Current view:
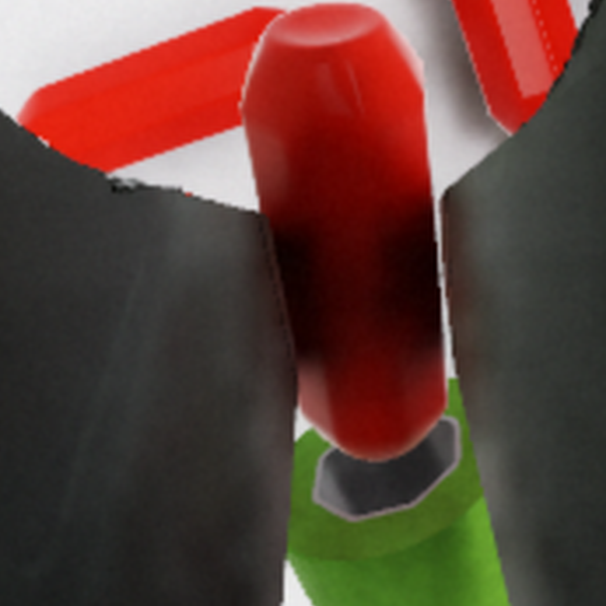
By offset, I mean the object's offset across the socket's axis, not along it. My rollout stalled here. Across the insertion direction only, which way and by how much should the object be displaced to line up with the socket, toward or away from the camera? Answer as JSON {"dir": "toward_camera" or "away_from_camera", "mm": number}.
{"dir": "away_from_camera", "mm": 4}
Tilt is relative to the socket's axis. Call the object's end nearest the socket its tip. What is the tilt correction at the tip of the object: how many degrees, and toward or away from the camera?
12.8° toward the camera
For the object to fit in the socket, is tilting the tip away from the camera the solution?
No
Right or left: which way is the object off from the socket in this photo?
It's off to the right.
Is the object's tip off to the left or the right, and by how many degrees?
The left, 12.0°
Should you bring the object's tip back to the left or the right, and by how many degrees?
The right, 12.0°
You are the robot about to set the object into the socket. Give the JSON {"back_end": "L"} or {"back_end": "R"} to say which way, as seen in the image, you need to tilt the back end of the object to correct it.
{"back_end": "L"}
